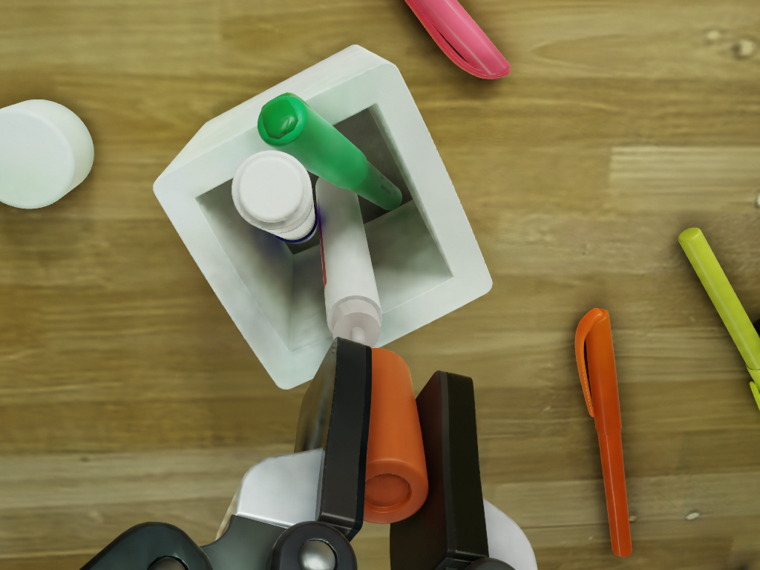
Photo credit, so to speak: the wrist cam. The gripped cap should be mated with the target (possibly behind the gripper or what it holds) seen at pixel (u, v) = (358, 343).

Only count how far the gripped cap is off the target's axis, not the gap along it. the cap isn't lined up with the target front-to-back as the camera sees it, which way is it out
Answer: forward, toward the camera
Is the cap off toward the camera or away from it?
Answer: toward
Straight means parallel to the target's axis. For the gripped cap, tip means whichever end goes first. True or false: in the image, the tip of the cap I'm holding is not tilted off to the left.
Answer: True
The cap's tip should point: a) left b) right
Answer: a
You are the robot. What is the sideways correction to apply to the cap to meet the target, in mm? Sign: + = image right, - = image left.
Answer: -1.9 mm
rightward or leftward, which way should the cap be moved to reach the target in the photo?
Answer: leftward
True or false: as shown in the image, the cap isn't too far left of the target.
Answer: True
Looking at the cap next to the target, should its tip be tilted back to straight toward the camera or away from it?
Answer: Its tip should be tilted back away from the camera.
